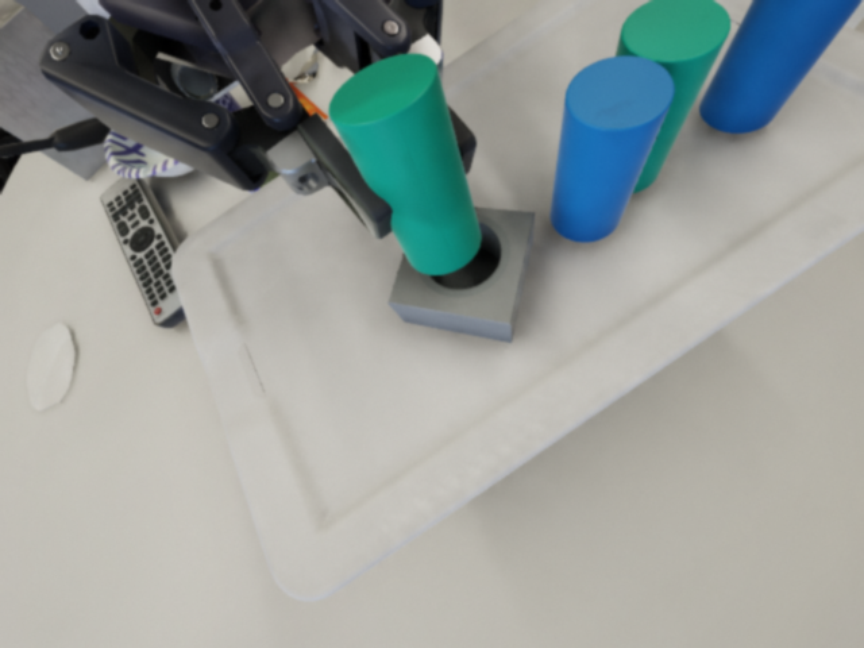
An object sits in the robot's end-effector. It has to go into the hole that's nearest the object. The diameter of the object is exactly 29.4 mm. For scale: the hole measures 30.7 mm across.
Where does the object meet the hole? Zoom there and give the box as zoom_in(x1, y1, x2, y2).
zoom_in(310, 30, 650, 370)
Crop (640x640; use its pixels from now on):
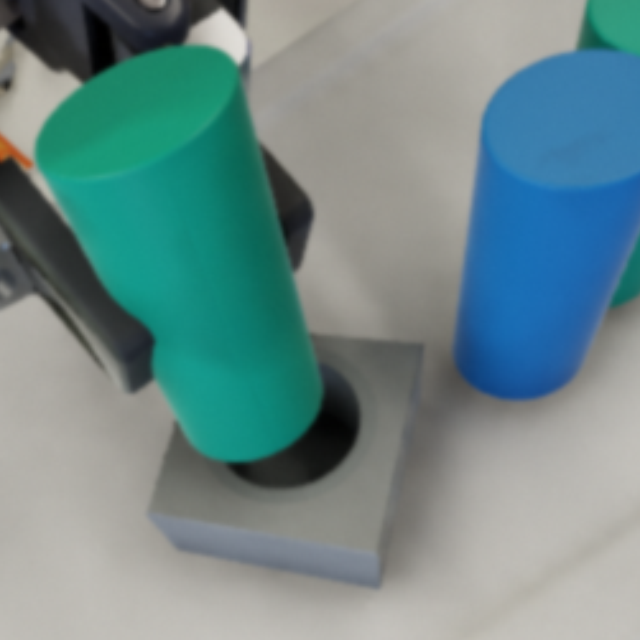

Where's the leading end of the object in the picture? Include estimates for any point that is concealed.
(251, 404)

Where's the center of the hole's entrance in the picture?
(285, 421)

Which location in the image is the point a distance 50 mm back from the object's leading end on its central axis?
(157, 171)

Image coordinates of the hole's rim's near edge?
(306, 484)

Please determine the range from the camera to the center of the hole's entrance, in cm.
14.6 cm

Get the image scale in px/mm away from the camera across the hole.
4.2

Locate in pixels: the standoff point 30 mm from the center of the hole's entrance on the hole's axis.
(260, 333)

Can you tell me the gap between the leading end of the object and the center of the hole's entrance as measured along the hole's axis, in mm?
6.0 mm

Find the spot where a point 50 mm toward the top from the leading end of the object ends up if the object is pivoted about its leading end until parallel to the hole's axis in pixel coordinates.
(181, 214)

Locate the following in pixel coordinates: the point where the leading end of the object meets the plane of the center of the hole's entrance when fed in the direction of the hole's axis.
(256, 419)

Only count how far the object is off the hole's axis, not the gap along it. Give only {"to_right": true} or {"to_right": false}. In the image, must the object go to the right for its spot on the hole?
{"to_right": true}

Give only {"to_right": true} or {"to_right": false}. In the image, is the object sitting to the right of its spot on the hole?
{"to_right": false}

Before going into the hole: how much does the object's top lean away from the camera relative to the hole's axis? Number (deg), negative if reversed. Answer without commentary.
12

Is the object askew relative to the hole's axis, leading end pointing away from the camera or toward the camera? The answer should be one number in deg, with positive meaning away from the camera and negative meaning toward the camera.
-12

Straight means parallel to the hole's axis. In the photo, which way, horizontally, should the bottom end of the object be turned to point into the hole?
Left

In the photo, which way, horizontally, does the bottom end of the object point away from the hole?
Right

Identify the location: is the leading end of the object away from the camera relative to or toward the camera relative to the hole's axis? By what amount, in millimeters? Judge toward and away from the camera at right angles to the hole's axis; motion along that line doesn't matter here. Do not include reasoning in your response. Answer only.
away, 2.7 mm

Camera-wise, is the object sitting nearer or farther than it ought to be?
farther
